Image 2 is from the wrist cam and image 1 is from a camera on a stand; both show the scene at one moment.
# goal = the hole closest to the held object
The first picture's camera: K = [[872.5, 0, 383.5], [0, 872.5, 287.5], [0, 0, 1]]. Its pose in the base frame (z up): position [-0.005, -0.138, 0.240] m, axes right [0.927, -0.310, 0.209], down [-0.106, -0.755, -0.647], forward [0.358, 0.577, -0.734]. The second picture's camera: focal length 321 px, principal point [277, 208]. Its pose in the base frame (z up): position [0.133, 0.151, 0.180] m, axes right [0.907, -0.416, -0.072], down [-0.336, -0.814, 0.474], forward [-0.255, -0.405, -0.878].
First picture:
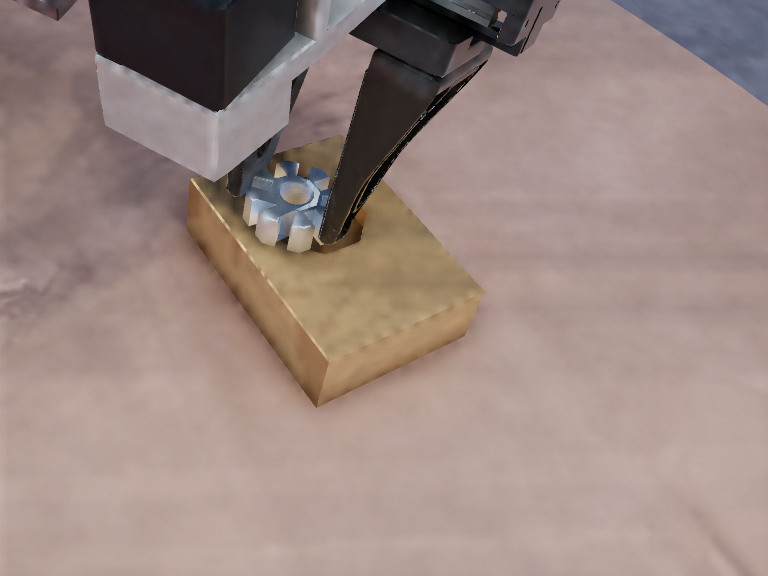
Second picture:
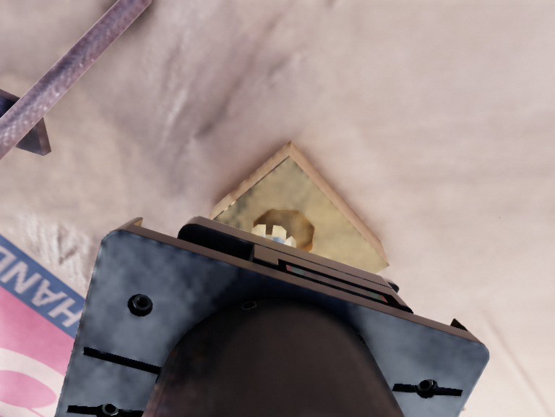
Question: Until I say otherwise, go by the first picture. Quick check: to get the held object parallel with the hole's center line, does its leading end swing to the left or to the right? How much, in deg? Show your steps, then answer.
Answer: Leading end at [290, 218]
10 mm back along its center line: [294, 197]
If it were straight, that would be at [294, 197]
The difference has a component of 0.2 px to the right
At about 3.02 px/mm, that's 0.2 / 3.02 = 0.1 mm
Its rear end leans asin(0.1 / 10) = 1° that way, so its leading end points to the left
Answer: right, 1 degree

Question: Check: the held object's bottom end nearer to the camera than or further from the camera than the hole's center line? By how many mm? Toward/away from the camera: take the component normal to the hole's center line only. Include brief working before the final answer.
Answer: The first picture: leading end at [290, 218], hole at [315, 214]
The second picture: leading end at [268, 247], hole at [282, 236]
Let g be the gap along the axis, d the offset away from the first picture's camera, and s the offset to the right in the first picture
s ≈ -8.0 mm
In the first picture it looks -3.1 mm out along the axis: 0.72 g + 0.69 d + 0.01 s = -3.1
In the second picture it looks 7.2 mm out along the axis: 0.55 g - 0.83 d - 0.09 s = 7.2
Solving: g = 2.0 mm, d = -6.5 mm
Answer: nearer, 6.5 mm

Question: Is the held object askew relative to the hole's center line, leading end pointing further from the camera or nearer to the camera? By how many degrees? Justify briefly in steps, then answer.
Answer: Leading end at [290, 218]
10 mm back along its center line: [294, 197]
If it were straight, that would be at [294, 197]
The difference has a component of 0.0 px nearer to the camera
At about 2.05 px/mm, that's 0.0 / 2.05 = 0.0 mm
Its rear end leans asin(0.0 / 10) = 0° that way
Answer: 0 degrees
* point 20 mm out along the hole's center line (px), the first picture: [324, 171]
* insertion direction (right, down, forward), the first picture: [-0.21, 0.65, 0.73]
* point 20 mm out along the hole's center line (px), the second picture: [280, 257]
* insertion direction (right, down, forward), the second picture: [0.07, -0.47, 0.88]
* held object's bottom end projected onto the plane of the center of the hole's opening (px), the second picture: [269, 245]
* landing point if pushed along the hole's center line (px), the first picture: [289, 222]

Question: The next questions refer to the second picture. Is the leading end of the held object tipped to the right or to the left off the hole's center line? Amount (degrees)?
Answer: 0 degrees
